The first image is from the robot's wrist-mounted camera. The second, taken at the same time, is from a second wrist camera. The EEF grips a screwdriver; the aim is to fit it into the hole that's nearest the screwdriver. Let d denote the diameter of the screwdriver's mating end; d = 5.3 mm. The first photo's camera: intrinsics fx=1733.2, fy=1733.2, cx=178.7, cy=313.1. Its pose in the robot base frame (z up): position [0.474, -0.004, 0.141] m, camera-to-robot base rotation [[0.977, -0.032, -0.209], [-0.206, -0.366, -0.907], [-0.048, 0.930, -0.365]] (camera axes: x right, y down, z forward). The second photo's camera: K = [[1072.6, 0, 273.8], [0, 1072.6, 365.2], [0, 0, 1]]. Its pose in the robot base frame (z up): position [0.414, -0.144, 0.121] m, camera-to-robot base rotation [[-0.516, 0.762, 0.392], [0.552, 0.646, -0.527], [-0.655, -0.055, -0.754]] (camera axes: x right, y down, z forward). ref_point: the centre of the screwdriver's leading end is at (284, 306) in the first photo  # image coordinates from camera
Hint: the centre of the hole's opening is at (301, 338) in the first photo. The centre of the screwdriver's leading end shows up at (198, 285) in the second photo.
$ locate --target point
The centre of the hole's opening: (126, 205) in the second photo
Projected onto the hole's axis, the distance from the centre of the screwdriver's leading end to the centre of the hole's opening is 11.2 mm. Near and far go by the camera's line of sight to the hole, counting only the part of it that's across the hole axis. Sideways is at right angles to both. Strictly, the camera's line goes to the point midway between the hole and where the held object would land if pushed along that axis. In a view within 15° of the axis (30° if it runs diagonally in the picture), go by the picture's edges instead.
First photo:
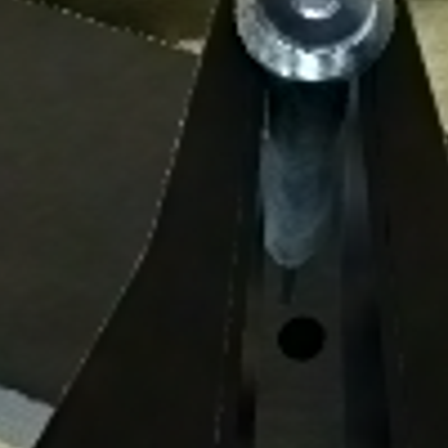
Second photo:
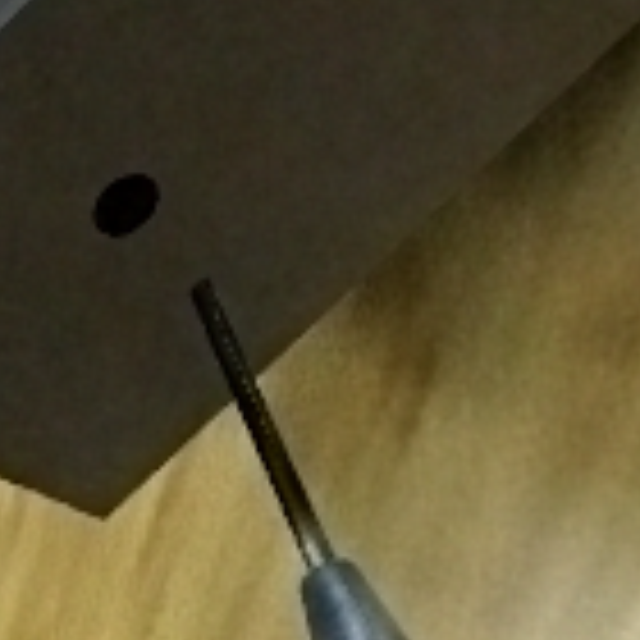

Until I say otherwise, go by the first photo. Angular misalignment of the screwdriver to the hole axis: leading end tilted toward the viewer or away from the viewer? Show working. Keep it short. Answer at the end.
Leading end at (284, 306)
50 mm back along its center line: (298, 175)
If it were straight, that would be at (203, 106)
The difference has a component of 92.8 px toward the viewer
At about 9.58 px/mm, that's 92.8 / 9.58 = 9.7 mm
Its tail end leans asin(9.7 / 50) = 11° that way, so its leading end points away from the viewer
Final answer: Away

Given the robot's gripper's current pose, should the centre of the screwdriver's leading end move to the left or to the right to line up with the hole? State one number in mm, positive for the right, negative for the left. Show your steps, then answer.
Leading end at (284, 306), hole at (301, 338)
Gap along the axis ≈ 11.2 mm
Pushed straight in, it lands at (298, 340)
Its miss has a component of 3.9 px to the left
Scale that way ≈ 8.05 px/mm
Offset = 3.9 / 8.05 = 0.5 mm
Final answer: 0.5

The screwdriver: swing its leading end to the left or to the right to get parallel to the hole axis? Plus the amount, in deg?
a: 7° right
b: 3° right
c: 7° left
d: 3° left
a
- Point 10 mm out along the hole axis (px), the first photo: (289, 308)
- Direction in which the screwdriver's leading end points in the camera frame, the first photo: [0.03, 0.23, 0.97]
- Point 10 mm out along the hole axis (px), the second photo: (190, 281)
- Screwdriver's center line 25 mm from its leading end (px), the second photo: (327, 575)
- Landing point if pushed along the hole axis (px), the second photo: (126, 200)

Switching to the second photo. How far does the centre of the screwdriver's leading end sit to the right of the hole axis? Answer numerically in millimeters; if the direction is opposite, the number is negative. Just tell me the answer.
0.3
